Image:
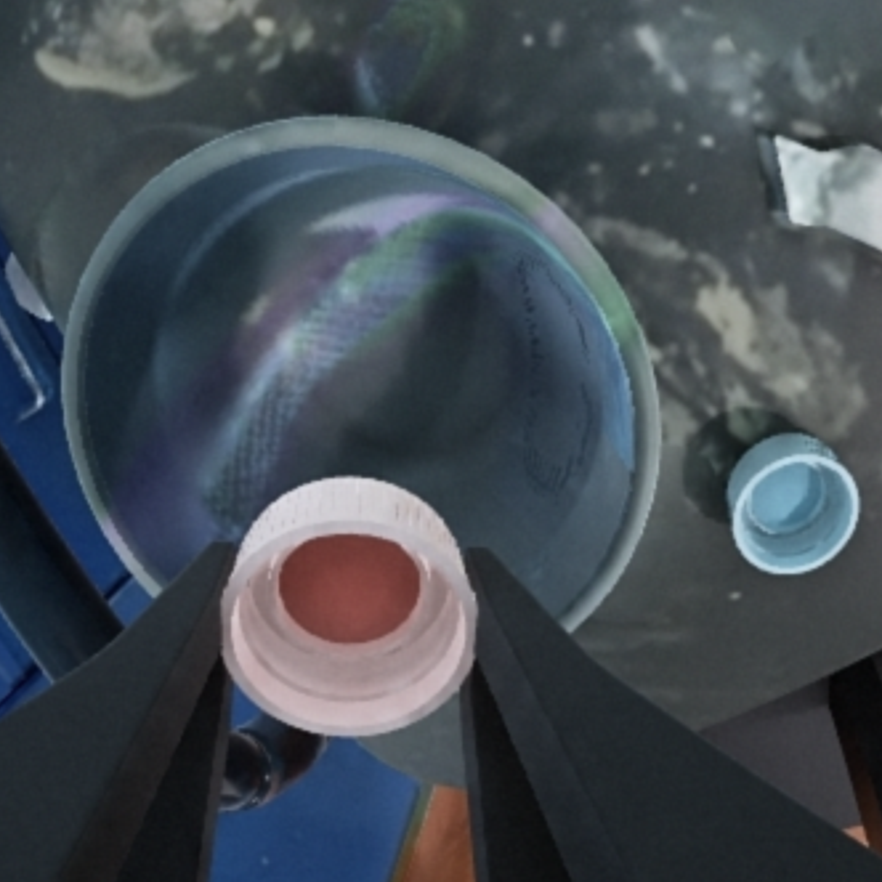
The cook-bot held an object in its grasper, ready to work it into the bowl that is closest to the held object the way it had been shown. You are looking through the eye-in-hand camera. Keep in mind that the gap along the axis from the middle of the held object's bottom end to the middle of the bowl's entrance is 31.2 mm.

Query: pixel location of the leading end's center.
(349, 575)
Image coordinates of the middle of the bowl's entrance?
(328, 448)
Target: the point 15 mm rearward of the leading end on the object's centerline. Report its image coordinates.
(348, 632)
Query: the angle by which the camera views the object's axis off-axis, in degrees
28 degrees
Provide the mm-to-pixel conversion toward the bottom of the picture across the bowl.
5.4
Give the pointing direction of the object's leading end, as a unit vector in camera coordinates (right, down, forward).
[0.01, -0.16, 0.99]
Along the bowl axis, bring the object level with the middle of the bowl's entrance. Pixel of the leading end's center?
(400, 481)
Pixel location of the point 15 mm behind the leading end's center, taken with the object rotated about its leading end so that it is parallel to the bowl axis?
(315, 636)
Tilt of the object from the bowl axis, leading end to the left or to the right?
left
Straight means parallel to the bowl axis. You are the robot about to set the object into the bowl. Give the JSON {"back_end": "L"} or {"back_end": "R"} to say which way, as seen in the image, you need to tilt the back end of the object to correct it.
{"back_end": "L"}
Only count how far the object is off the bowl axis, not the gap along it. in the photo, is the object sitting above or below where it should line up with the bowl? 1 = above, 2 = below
2
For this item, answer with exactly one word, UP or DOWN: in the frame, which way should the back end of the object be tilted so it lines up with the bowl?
DOWN
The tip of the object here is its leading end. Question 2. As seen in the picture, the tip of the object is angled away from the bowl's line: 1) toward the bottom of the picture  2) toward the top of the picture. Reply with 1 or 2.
1
